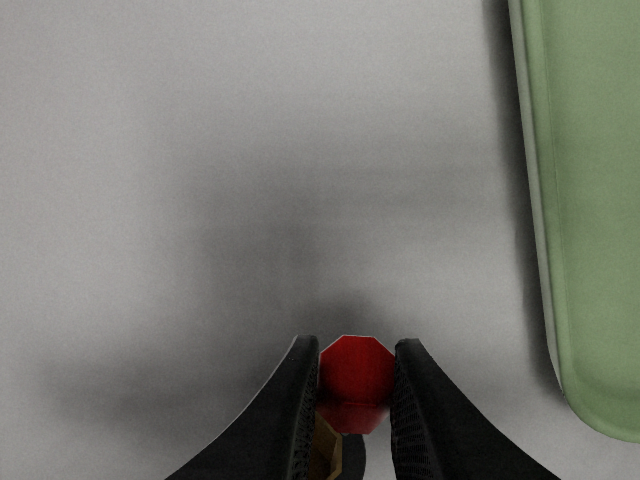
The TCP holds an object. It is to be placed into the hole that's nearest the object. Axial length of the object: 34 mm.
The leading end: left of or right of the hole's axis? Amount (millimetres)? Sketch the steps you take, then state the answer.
Leading end at (344, 432), hole at (299, 450)
Gap along the axis ≈ 14.5 mm
Pushed straight in, it lands at (339, 452)
Its miss has a component of 39.3 px right
Scale that way ≈ 3.57 px/mm
Offset = 39.3 / 3.57 = 11.0 mm
So: right, 11.0 mm
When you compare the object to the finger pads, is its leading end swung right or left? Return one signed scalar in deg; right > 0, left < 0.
-3
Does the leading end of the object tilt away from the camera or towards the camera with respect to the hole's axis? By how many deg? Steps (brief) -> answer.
If it were straight, the object would be seen about 23° from end-on
It's seen about 22° from end-on
Its back end leans 23 - 22 = 1° towards the camera, so its leading end points away from the camera
So: away, 1 degree
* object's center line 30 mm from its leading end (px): (357, 377)
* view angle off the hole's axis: 20 degrees
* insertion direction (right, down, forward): [-0.07, 0.67, 0.74]
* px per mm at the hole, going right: 3.6
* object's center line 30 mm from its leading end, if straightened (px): (359, 376)
